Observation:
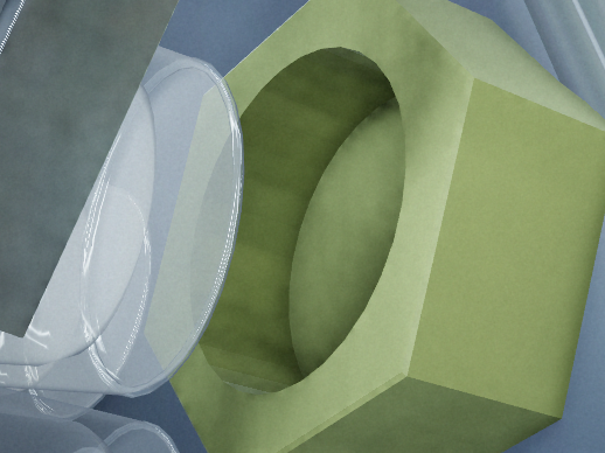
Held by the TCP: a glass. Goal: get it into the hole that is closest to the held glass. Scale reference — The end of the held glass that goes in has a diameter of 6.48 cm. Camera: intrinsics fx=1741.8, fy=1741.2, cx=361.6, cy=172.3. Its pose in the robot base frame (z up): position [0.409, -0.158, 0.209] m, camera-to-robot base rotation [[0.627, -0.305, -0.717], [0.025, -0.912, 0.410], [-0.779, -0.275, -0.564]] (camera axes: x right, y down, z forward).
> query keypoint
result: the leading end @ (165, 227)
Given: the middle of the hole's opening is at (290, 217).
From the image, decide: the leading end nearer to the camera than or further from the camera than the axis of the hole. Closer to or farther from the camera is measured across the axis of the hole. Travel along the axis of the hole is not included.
Further
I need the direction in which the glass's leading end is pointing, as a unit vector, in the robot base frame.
[0.09, 0.04, -0.99]
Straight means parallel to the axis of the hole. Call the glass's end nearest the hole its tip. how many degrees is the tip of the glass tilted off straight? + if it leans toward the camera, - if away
+4°
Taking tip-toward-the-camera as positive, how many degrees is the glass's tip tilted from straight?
4 degrees
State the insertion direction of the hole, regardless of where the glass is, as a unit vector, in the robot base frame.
[0.00, 0.00, -1.00]
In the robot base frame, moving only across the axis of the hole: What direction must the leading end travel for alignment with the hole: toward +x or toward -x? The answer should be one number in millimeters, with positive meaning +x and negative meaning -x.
10
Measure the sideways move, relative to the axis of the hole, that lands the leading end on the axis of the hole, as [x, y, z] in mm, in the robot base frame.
[10.0, 4.7, 0.0]
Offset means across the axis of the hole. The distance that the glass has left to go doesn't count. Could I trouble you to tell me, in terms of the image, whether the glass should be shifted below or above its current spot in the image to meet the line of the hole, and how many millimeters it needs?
Above, 9 mm
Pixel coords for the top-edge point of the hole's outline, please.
(344, 47)
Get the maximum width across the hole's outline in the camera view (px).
358
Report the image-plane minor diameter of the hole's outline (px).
194
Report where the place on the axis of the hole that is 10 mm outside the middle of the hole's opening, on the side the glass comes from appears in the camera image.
(246, 203)
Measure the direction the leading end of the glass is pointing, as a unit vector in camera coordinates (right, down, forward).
[0.83, 0.21, 0.51]
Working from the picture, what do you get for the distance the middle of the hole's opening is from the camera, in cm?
32.2 cm
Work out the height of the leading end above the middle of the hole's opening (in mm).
21
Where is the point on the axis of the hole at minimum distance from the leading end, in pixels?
(197, 187)
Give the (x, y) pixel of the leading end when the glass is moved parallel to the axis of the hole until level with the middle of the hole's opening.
(257, 256)
